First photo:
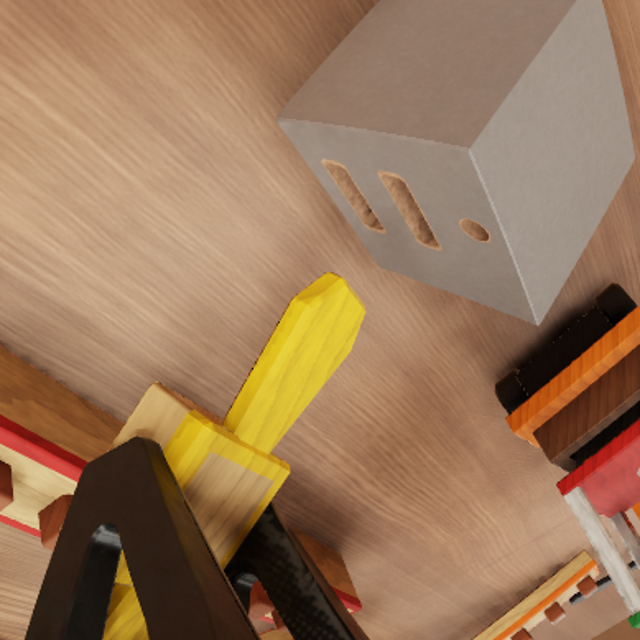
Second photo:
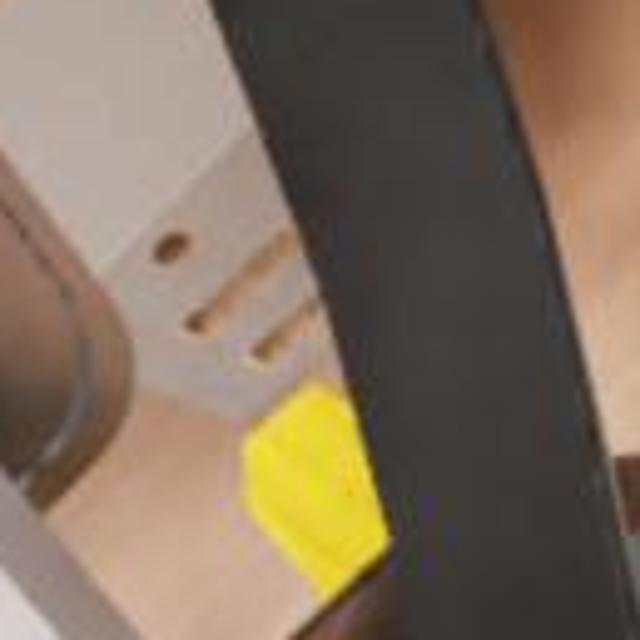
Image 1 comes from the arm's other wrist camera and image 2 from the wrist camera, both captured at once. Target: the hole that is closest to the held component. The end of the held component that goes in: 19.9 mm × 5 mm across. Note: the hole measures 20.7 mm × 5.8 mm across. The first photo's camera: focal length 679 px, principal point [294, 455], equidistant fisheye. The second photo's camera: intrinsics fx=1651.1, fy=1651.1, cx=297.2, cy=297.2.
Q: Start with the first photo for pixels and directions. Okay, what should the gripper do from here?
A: Tilt the held component's back end 4.8° toward the viewer, pivoting on its leading end. Roll it 9.4° anticlockwise, as seen from its back end. Move the held component 1 mm to the right and 4 mm away from the viewer. Then guide it straight in.
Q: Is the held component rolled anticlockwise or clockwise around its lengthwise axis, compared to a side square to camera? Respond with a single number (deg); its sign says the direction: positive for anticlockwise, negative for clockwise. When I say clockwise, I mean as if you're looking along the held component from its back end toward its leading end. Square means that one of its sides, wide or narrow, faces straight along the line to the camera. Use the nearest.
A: 32.4
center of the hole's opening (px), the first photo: [411, 212]
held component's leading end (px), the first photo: [348, 289]
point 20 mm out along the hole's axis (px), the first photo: [354, 292]
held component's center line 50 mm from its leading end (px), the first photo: [190, 521]
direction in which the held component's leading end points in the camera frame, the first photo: [0.56, -0.83, -0.04]
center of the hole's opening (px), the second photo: [244, 282]
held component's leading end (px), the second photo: [282, 413]
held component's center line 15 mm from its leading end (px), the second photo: [340, 501]
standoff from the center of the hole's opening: 21 mm
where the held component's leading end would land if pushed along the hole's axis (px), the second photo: [219, 296]
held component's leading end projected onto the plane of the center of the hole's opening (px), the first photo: [410, 202]
